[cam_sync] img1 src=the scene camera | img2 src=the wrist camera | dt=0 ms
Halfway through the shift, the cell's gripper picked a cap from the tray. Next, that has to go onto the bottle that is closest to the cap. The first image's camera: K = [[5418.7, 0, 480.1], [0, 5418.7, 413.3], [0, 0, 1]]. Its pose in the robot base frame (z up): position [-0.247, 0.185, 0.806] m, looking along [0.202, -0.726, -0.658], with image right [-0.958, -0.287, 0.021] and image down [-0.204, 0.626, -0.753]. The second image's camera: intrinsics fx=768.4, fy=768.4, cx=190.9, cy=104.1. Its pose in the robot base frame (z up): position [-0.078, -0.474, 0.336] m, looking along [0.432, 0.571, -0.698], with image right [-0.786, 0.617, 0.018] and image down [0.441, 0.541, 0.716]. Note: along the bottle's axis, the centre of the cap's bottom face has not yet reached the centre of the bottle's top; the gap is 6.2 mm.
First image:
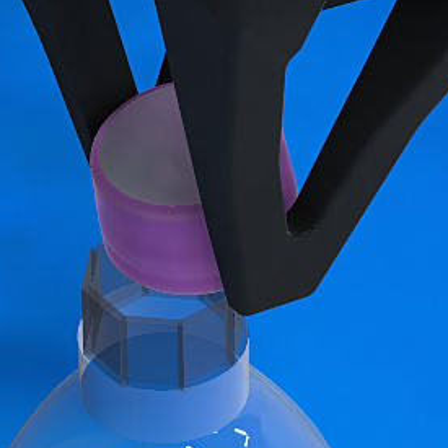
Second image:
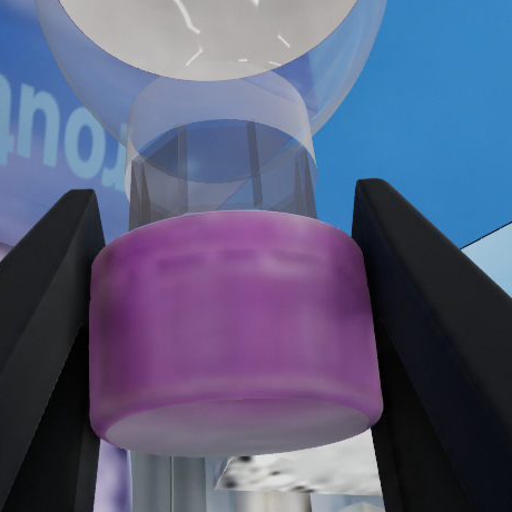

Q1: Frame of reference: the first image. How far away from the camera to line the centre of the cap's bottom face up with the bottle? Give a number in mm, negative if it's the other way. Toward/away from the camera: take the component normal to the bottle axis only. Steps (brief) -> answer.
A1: The first image: leading end at (202, 223), bottle at (161, 274)
The second image: leading end at (226, 270), bottle at (225, 260)
Let g be the gap along the axis, d the offset away from the first image's camera, and s the offset to the right in the first image
s ≈ 6.2 mm
In the first image it looks 7.5 mm out along the axis: 0.77 g + 0.64 d = 7.5
In the second image it looks 1.1 mm out along the axis: 0.84 g - 0.32 d - 0.44 s = 1.1
Solving: g = 6.2 mm, d = 4.3 mm
So: -4.3

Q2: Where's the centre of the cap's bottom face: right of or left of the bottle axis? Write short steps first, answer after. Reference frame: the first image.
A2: Leading end at (202, 223), bottle at (161, 274)
Gap along the axis ≈ 6.2 mm
Pushed straight on, it lands at (202, 255)
Its miss has a component of 41.1 px right
Scale that way ≈ 6.63 px/mm
Offset = 41.1 / 6.63 = 6.2 mm
So: Right

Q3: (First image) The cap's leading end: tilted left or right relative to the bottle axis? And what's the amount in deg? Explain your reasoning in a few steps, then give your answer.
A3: Leading end at (202, 223)
10 mm back along its center line: (192, 176)
If it were straight, that would be at (201, 171)
The difference has a component of 8.8 px left
At about 6.7 px/mm, that's 8.8 / 6.7 = 1.3 mm
Its tail end leans asin(1.3 / 10) = 7° that way, so its leading end points right
So: Right, 7 degrees

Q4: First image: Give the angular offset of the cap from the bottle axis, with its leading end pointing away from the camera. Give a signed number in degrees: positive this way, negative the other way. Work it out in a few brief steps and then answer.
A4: If it were straight, the cap would be seen about 51° from end-on
It's seen about 45° from end-on
Its tail end leans 51 - 45 = 6° closer to the camera, so its leading end points farther from the camera
So: 6

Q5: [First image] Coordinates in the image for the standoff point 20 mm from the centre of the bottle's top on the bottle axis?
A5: (159, 170)

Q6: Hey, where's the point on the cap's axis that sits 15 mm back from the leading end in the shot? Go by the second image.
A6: (235, 410)

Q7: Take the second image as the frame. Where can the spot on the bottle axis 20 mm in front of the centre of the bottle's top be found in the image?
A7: (234, 421)

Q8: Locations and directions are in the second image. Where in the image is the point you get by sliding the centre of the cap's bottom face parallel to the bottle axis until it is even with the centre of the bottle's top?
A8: (223, 224)

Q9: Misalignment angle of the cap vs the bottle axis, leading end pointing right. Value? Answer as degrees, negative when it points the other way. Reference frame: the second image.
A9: 0

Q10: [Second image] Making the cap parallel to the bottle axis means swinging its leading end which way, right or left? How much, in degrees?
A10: 0 degrees
